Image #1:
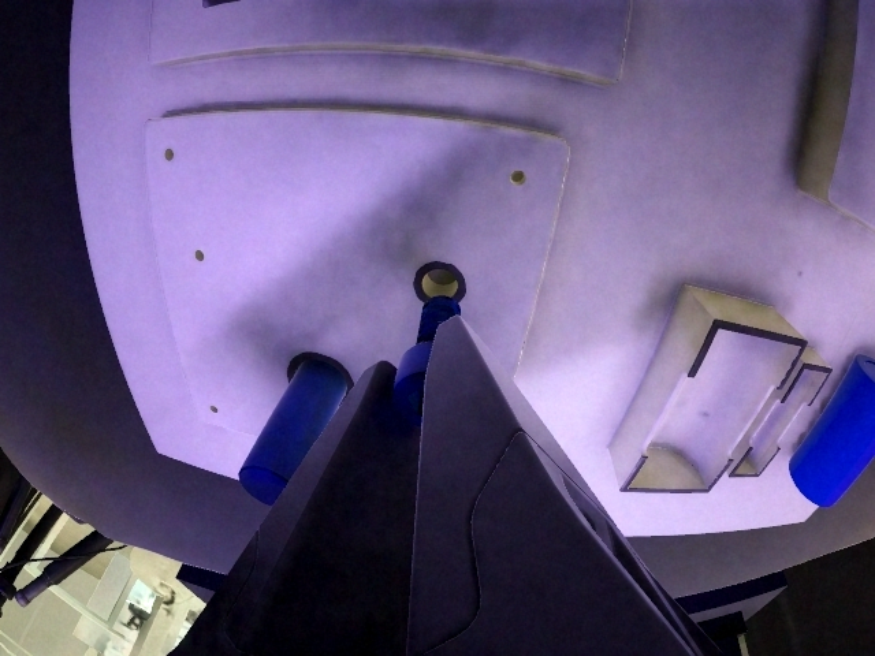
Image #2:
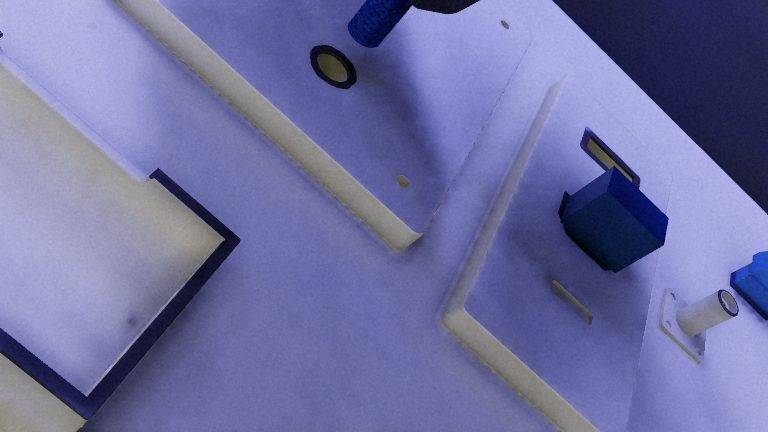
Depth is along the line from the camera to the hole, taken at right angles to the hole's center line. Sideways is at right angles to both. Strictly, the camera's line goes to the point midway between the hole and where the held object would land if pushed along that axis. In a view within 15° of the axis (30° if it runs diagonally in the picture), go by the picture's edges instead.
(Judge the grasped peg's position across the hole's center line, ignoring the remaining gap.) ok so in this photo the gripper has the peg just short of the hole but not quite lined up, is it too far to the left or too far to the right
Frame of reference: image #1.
too far to the right

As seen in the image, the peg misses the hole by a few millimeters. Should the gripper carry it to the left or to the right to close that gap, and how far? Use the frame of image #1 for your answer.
To the left, 2 mm

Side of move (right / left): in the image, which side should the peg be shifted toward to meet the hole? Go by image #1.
Left
